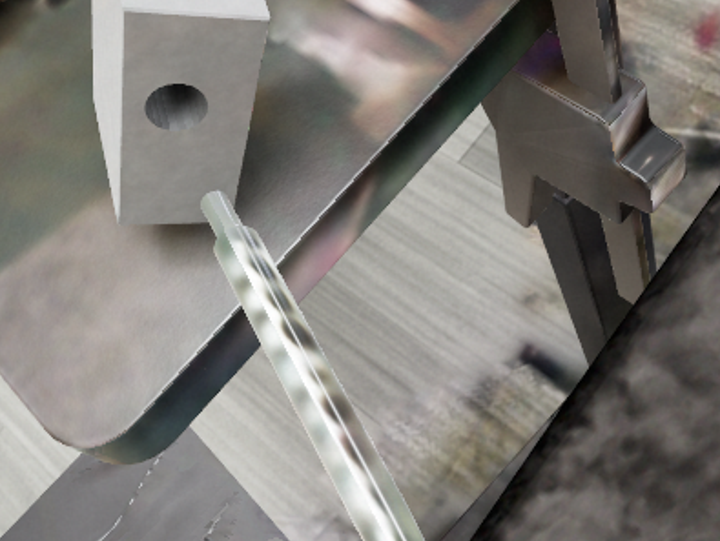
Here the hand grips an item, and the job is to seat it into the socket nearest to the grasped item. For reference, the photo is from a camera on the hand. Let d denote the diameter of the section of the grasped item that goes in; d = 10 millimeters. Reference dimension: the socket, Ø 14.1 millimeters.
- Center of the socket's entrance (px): [176, 107]
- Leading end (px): [213, 201]
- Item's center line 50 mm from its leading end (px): [308, 379]
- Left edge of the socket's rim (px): [145, 113]
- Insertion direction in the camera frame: [-0.29, -0.88, 0.38]
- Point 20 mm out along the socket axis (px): [192, 174]
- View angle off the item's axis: 48°
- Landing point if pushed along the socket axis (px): [189, 105]

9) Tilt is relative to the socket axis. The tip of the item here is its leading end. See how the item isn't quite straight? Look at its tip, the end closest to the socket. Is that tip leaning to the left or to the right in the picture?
Left

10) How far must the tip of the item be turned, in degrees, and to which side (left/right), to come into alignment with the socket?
11 degrees, right

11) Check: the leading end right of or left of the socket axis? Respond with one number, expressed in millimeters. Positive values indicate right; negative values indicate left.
3

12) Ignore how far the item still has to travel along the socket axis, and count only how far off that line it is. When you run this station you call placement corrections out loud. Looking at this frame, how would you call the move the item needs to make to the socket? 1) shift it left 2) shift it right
1

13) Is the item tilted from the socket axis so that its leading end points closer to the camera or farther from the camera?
Farther
